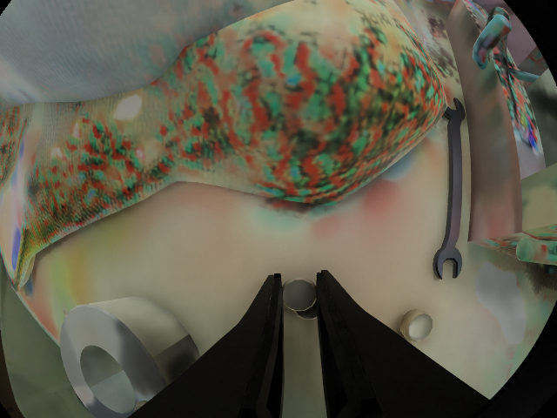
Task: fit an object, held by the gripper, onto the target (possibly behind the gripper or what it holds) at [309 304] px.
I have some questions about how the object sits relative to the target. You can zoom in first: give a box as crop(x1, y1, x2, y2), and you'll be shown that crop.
crop(270, 200, 380, 310)
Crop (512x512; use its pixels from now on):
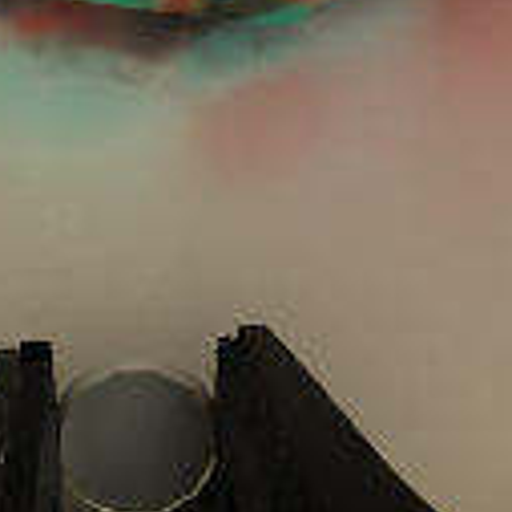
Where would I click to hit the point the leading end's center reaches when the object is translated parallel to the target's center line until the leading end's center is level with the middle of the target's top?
[134, 421]
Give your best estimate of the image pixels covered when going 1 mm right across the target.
9.7
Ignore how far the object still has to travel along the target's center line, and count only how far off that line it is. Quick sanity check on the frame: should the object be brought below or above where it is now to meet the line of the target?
Below
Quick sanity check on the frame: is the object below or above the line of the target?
Above
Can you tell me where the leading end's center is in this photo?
[135, 430]
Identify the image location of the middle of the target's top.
[182, 487]
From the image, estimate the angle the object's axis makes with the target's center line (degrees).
8
